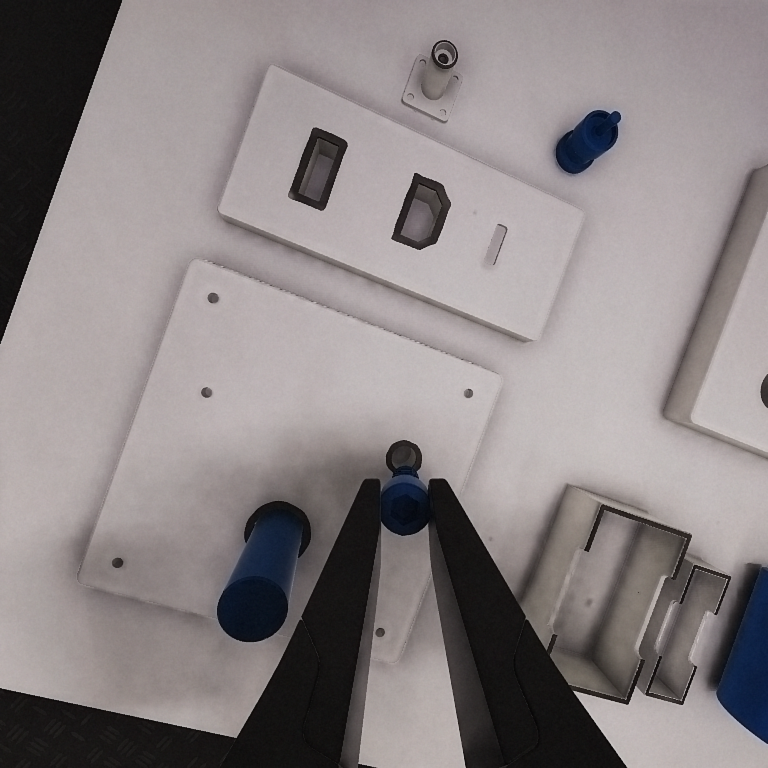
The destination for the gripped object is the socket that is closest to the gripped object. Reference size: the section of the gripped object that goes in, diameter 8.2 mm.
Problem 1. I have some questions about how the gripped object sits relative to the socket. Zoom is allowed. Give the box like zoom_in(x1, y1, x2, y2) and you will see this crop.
zoom_in(330, 430, 450, 550)
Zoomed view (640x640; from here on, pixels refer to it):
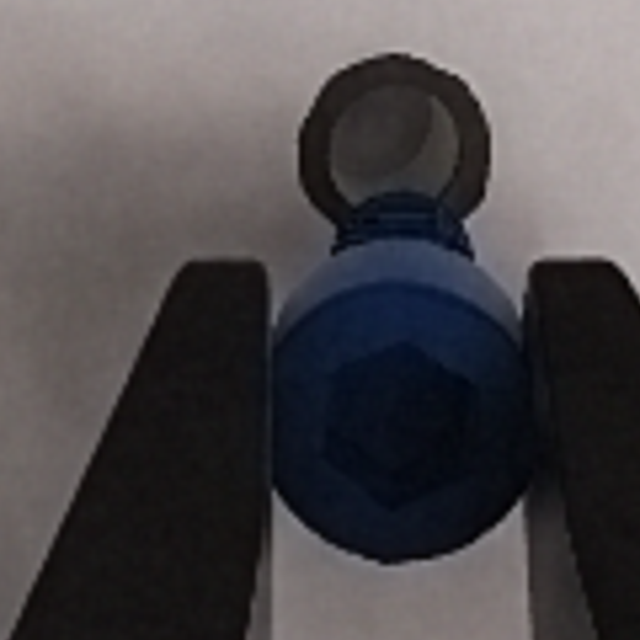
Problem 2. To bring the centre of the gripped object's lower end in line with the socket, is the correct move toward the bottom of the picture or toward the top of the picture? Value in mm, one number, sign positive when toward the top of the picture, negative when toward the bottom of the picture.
2.9
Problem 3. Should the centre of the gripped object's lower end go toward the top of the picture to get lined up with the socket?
Yes
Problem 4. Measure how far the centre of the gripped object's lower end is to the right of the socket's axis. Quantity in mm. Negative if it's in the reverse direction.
-2.0
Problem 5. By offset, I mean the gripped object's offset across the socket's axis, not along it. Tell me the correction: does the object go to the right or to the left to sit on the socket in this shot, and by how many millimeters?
To the right, 2.0 millimeters
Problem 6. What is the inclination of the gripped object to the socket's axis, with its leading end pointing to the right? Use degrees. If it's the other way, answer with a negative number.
11
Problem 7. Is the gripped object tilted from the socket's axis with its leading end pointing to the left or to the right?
Right
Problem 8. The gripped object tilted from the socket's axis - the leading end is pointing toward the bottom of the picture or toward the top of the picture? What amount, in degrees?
2° down
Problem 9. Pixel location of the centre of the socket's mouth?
(395, 152)
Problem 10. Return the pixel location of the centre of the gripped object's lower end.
(402, 257)
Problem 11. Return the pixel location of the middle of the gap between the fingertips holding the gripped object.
(372, 315)
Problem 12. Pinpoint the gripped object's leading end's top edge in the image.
(402, 186)
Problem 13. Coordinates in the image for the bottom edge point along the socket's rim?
(395, 220)
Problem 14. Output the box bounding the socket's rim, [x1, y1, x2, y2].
[328, 87, 461, 218]
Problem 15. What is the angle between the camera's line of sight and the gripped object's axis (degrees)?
15
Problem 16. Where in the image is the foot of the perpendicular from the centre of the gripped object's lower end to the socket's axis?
(435, 208)
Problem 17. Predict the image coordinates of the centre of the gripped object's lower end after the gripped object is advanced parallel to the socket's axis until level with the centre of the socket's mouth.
(365, 197)
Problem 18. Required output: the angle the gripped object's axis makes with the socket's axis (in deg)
11
